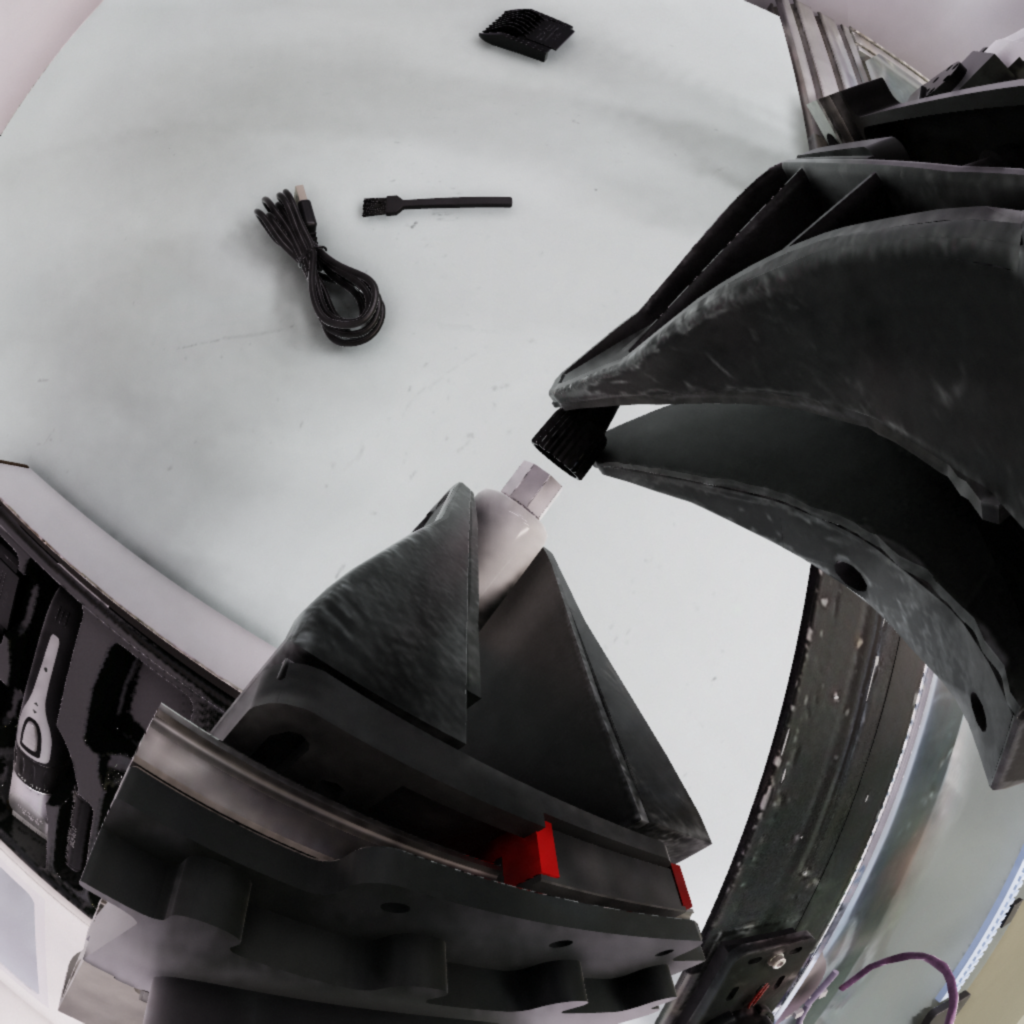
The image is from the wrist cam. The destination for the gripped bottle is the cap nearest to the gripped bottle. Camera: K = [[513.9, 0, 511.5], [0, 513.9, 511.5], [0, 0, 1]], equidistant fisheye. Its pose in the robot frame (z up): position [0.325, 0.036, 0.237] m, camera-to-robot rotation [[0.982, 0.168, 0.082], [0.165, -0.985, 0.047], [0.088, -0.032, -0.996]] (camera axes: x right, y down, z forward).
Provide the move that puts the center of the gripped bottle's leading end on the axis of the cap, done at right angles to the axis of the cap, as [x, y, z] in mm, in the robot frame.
[0.5, 0.2, -3.6]
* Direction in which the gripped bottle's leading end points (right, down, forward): [0.60, -0.80, 0.09]
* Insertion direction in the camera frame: [0.62, -0.78, -0.03]
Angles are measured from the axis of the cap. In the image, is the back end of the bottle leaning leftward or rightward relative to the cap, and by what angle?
Rightward, 2°
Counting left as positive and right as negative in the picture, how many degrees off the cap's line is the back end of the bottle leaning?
-2°
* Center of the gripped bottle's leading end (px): (543, 475)
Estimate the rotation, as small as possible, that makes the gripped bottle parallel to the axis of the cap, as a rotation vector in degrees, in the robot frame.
[7, -3, -1]
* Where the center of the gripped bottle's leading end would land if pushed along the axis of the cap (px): (555, 459)
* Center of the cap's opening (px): (555, 461)
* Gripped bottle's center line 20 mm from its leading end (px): (493, 542)
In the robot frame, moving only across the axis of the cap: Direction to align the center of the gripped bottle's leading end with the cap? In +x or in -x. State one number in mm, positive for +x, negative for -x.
+0.5
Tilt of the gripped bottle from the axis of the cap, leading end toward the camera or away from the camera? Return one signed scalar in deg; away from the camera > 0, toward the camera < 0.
+7
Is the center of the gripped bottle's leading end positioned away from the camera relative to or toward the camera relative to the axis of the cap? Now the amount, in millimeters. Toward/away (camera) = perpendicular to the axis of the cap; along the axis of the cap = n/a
Hard to tell from this view: somewhere between 13.0 mm toward and 2.0 mm toward. A closer look or another angle would help.
